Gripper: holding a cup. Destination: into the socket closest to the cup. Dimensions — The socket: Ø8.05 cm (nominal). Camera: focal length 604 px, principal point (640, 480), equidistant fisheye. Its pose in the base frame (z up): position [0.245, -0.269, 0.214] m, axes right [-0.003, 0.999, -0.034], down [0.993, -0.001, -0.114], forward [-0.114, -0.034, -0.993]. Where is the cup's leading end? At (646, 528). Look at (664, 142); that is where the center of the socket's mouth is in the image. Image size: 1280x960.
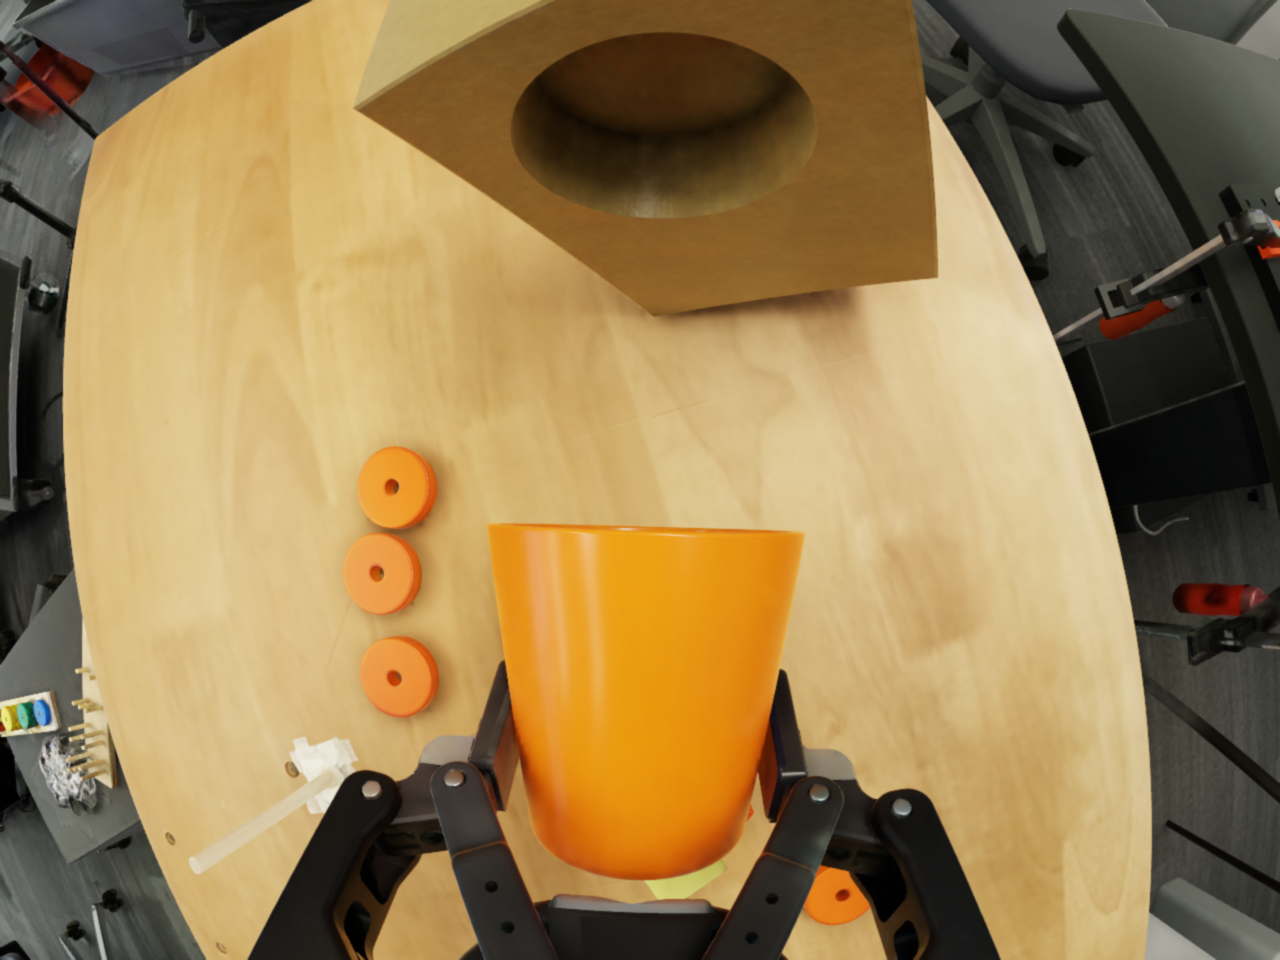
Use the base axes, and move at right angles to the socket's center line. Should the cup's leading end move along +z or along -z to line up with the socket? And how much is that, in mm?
20.1 mm +z

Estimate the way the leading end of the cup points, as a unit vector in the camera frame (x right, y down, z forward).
[0.03, -1.00, 0.07]

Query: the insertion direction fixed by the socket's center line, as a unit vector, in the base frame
[-1.00, 0.00, 0.00]

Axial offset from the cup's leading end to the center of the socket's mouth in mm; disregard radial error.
99.0 mm

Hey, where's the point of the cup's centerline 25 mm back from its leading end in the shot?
(643, 626)

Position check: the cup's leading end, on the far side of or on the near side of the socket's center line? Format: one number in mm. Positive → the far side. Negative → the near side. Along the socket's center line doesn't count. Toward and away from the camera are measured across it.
20.1

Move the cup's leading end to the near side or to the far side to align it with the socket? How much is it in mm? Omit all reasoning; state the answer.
20.1 mm to the near side

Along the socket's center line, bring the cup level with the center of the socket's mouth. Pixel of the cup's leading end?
(646, 183)

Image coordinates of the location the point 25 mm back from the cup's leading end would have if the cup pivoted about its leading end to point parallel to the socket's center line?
(645, 627)

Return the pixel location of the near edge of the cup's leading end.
(642, 530)

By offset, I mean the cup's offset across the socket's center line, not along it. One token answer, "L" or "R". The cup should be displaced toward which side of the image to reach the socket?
R

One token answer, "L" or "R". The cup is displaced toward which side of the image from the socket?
L

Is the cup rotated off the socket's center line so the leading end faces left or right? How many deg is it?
1° right

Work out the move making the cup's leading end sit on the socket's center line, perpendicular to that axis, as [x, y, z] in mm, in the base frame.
[0.0, 5.2, 20.1]

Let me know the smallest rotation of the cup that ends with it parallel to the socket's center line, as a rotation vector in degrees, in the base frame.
[0, -3, 2]

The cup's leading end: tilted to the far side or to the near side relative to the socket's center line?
Near side
